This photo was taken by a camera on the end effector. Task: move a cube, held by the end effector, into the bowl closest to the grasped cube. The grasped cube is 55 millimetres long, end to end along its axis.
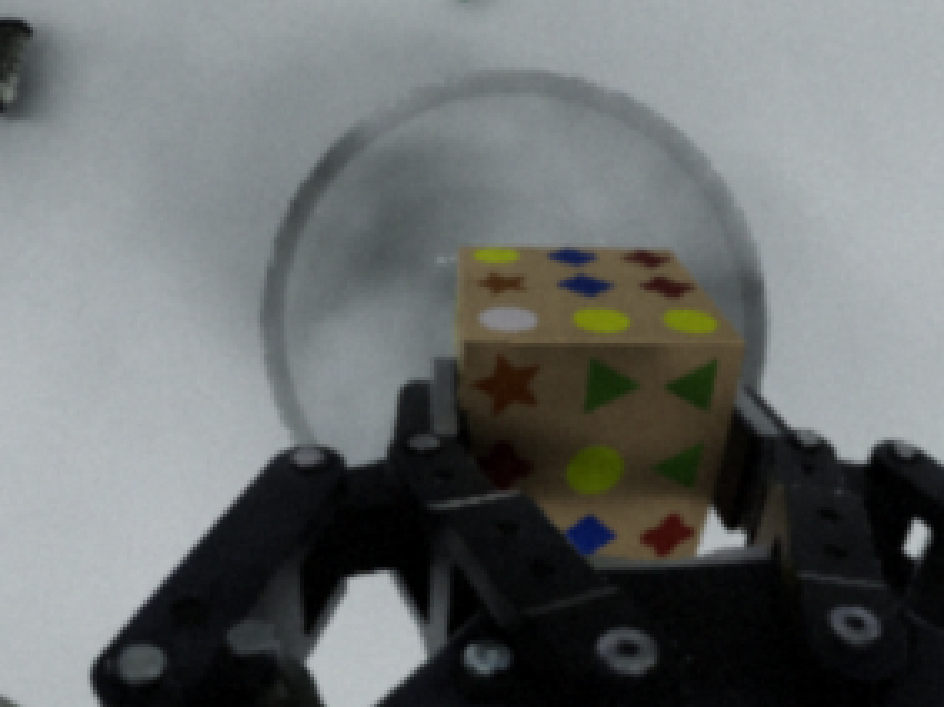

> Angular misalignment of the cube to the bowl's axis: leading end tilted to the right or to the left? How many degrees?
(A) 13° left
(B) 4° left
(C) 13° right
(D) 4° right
D
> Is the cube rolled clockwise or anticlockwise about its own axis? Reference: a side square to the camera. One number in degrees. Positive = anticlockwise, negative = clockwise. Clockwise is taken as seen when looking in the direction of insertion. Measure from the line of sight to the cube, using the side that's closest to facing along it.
-20
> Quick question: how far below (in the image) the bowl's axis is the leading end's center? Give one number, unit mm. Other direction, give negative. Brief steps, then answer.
Leading end at [557, 343], bowl at [529, 319]
Gap along the axis ≈ 19.9 mm
Pushed straight in, it lands at [540, 348]
Its miss has a component of 29.1 px toward the bottom of the picture
Scale that way ≈ 3.5 px/mm
Offset = 29.1 / 3.5 = 8.3 mm
Answer: 8.3
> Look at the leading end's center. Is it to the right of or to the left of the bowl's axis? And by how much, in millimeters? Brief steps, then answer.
Leading end at [557, 343], bowl at [529, 319]
Gap along the axis ≈ 19.9 mm
Pushed straight in, it lands at [540, 348]
Its miss has a component of 10.8 px to the right
Scale that way ≈ 3.42 px/mm
Offset = 10.8 / 3.42 = 3.2 mm
Answer: Right, 3.2 mm
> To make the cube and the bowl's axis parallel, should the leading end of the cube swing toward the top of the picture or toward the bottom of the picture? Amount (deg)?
Down, 29°
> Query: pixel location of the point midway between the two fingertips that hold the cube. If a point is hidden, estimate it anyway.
[569, 398]
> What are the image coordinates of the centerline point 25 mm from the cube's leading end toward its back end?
[572, 391]
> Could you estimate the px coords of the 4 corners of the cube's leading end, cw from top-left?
[456, 244], [667, 247], [641, 429], [451, 430]
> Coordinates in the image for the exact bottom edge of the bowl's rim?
[529, 572]
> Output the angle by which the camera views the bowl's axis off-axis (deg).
12°
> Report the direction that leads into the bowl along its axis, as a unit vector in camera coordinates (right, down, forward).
[-0.04, 0.18, 0.98]
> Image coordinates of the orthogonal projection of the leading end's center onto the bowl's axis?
[544, 312]
